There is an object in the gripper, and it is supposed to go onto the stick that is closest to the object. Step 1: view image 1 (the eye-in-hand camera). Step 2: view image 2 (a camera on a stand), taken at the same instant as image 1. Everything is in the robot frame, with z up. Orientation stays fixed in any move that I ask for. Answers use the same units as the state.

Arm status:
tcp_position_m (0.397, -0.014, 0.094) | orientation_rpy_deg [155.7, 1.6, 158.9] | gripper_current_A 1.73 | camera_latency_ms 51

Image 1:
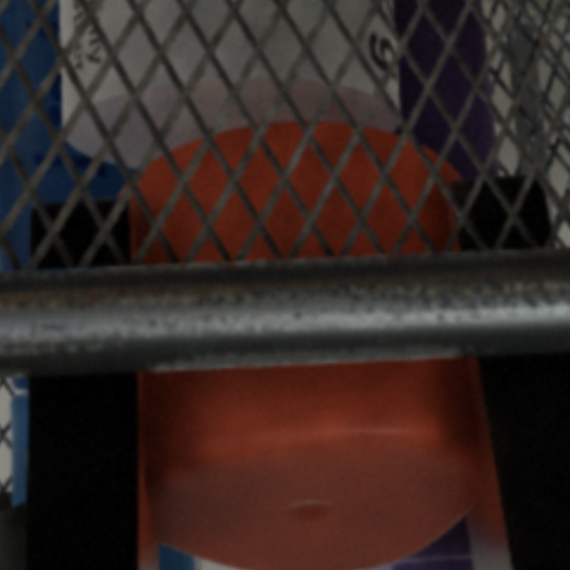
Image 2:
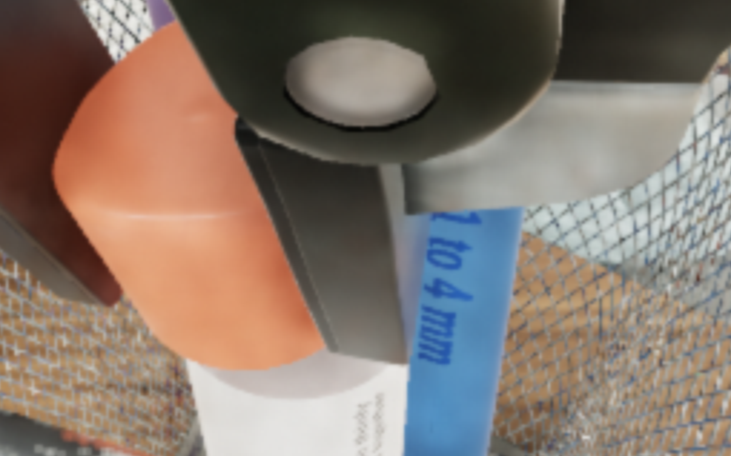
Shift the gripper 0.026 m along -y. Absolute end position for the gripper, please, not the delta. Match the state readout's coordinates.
(0.397, -0.040, 0.094)
